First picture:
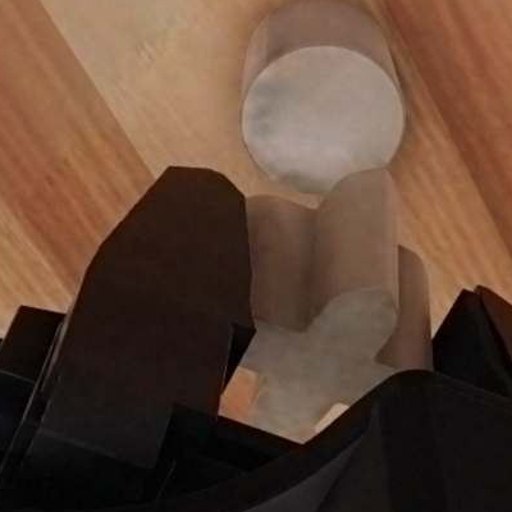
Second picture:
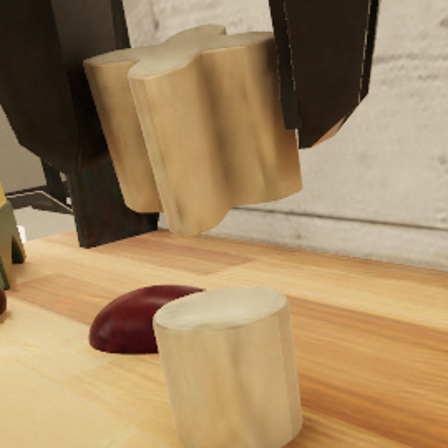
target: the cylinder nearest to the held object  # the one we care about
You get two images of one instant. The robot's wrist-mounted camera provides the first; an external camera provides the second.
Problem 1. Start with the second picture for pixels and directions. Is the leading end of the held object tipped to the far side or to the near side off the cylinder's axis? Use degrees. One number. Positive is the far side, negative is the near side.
+12
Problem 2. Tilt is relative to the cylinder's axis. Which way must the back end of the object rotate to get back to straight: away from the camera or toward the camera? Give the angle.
Away from the camera, 12°
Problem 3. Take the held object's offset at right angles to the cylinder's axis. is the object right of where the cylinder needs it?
yes
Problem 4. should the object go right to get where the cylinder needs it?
no
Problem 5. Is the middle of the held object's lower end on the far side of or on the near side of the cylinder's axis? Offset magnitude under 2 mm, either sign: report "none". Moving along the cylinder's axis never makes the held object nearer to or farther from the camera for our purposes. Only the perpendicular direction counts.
near side
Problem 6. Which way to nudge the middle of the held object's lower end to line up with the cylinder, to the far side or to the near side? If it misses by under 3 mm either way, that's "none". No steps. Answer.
far side
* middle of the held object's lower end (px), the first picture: [330, 242]
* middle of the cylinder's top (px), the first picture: [322, 122]
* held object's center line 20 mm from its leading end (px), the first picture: [322, 343]
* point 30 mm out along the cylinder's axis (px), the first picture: [329, 207]
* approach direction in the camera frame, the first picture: [-0.03, -0.37, 0.93]
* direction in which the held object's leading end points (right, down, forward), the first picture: [0.06, -0.53, 0.84]
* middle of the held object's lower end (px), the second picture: [212, 197]
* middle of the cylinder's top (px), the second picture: [220, 306]
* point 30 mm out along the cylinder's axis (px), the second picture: [195, 153]
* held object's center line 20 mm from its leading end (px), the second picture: [186, 78]
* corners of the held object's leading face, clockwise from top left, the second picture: [123, 205], [235, 162], [307, 189], [184, 241]
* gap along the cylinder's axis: 23.1 mm
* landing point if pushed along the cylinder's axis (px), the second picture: [231, 319]
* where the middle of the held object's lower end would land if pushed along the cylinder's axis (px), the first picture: [325, 174]
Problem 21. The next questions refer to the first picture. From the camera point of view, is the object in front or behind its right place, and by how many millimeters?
Behind, 9.9 mm
